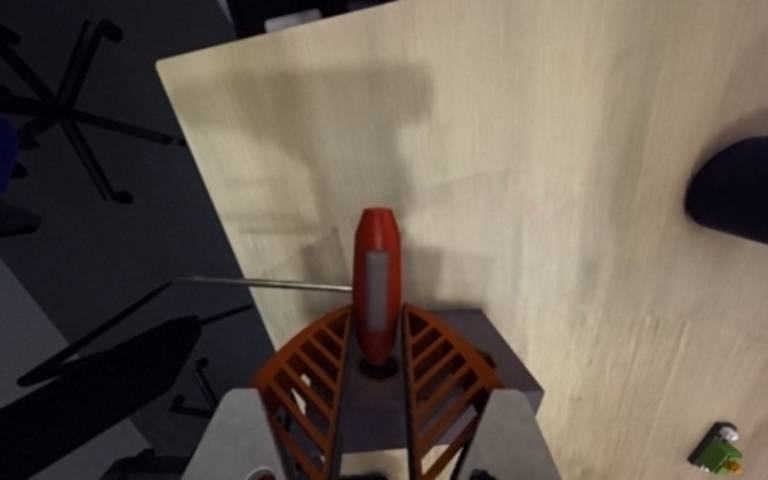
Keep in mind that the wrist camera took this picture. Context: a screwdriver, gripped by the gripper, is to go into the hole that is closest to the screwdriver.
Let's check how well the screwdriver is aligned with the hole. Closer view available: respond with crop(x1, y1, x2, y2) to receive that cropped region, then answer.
crop(260, 220, 490, 450)
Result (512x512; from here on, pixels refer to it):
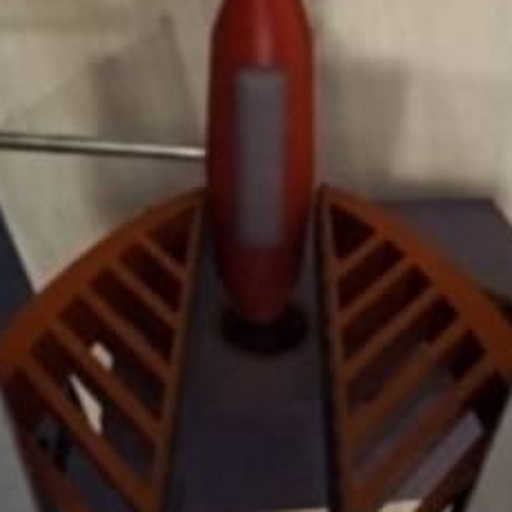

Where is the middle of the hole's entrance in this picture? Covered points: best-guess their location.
(264, 324)

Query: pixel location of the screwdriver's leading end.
(258, 311)

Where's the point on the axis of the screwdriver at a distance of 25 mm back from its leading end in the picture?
(259, 226)

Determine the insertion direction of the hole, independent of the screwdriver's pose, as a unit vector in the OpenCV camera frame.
[-0.04, 0.94, 0.34]

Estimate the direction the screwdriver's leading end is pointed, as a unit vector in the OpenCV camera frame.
[-0.02, 0.95, 0.32]

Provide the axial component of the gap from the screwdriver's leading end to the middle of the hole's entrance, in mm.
14.0 mm

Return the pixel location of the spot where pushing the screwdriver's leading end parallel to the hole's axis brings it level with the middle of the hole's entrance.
(257, 352)

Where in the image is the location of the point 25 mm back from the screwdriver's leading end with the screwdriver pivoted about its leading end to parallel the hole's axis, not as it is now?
(261, 228)

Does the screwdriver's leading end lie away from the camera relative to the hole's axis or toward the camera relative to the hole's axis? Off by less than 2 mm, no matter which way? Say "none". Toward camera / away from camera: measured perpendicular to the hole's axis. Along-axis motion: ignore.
Toward

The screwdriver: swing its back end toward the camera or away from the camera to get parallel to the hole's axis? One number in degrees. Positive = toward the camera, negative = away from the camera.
1
